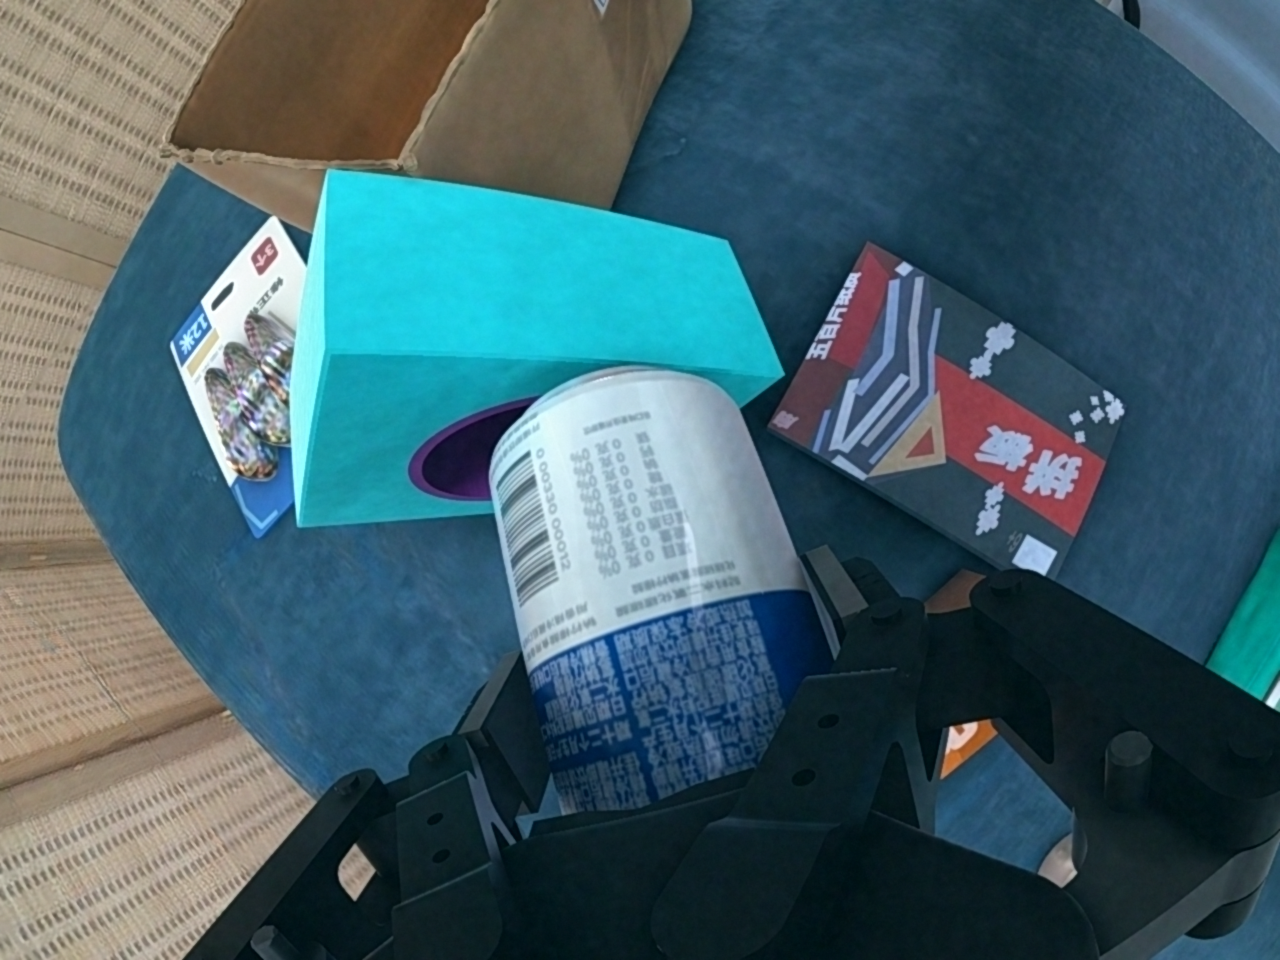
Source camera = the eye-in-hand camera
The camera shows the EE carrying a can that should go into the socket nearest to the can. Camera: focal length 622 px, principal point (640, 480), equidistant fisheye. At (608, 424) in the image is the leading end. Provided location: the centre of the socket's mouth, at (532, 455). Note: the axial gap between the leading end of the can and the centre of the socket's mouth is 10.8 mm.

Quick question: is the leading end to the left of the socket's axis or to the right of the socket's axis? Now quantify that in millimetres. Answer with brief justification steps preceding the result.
Leading end at (608, 424), socket at (532, 455)
Gap along the axis ≈ 10.8 mm
Pushed straight in, it lands at (598, 387)
Its miss has a component of 79.3 px right
Scale that way ≈ 3.52 px/mm
Offset = 79.3 / 3.52 = 22.5 mm
So: right, 22.5 mm
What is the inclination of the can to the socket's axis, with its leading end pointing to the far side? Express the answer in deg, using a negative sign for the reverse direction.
8
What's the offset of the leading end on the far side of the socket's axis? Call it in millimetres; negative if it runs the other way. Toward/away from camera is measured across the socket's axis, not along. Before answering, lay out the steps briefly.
Leading end at (608, 424), socket at (532, 455)
Gap along the axis ≈ 10.8 mm
Pushed straight in, it lands at (598, 387)
Its miss has a component of 49.0 px to the near side
Scale that way ≈ 1.42 px/mm
Offset = 49.0 / 1.42 = 34.5 mm
So: -34.5
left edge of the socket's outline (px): (426, 482)
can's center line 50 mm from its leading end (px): (662, 612)
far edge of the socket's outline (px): (546, 488)
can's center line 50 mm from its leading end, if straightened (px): (662, 617)
